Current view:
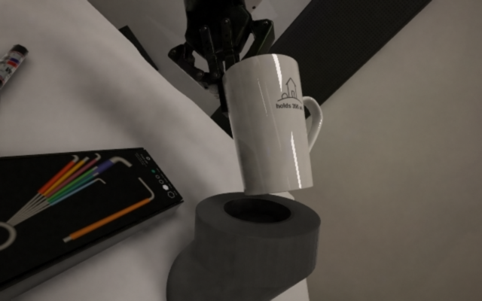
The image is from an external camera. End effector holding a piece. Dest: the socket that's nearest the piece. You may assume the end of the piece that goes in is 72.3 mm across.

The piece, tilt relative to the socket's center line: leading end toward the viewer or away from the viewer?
Toward
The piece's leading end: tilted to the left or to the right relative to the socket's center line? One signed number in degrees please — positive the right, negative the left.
13
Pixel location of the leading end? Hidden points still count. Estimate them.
[278, 190]
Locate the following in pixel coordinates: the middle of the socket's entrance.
[256, 208]
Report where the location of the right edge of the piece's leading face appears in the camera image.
[312, 185]
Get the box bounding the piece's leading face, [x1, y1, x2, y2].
[244, 185, 313, 195]
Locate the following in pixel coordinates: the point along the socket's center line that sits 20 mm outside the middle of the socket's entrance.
[258, 190]
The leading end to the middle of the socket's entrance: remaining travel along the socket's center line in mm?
24.7 mm
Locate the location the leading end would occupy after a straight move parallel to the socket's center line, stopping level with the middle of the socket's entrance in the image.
[276, 213]
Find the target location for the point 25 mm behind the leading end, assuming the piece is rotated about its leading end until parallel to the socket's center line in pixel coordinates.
[279, 166]
